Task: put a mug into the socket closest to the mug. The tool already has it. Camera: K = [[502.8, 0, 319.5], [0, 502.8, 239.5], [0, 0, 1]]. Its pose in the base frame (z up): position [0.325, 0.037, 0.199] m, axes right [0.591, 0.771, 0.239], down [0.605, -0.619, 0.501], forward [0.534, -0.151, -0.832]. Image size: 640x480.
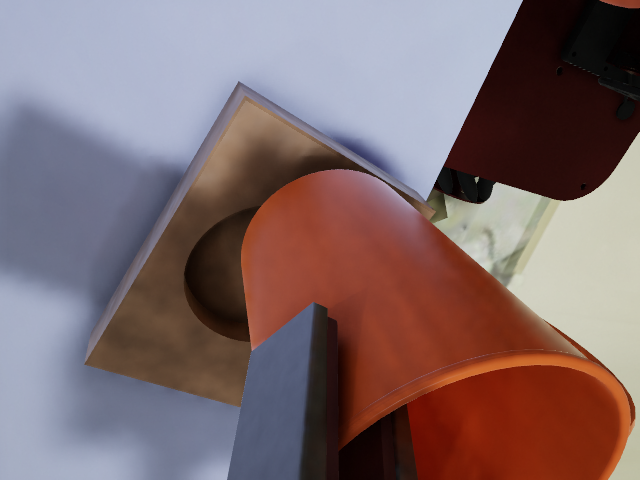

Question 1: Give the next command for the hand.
Move the mug 26.7 mm left and 14.9 mm away from the camera. Then guide it straight in.
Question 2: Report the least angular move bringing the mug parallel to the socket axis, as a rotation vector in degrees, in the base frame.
[1, -1, 0]
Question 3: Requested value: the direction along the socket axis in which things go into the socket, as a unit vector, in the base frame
[0.00, 0.00, -1.00]
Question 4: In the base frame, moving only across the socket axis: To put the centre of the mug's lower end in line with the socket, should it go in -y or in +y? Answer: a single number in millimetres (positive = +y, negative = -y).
-30.4
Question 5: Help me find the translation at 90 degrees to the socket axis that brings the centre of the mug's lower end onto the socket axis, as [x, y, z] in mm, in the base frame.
[3.8, -30.4, 0.0]
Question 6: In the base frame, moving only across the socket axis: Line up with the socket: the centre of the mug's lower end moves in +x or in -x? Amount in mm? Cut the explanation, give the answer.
+x, 3.8 mm
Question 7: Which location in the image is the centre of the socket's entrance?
[268, 278]
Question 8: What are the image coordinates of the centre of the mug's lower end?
[328, 250]
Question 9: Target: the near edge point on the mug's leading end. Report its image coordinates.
[304, 174]
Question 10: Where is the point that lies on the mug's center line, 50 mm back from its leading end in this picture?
[372, 334]
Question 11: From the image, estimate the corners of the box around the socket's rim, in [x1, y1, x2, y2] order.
[184, 205, 347, 342]
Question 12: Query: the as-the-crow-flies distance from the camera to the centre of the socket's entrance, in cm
21.8 cm
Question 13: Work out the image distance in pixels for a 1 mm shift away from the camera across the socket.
1.9
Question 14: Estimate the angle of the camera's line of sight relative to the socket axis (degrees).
36 degrees
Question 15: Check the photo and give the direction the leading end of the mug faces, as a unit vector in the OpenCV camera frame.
[-0.26, -0.49, 0.83]
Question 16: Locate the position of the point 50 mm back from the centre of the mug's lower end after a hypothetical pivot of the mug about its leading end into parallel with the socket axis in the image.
[369, 335]
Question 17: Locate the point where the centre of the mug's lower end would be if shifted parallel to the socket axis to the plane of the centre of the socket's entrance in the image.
[318, 229]
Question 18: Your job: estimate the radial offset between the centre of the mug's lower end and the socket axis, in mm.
30.6 mm
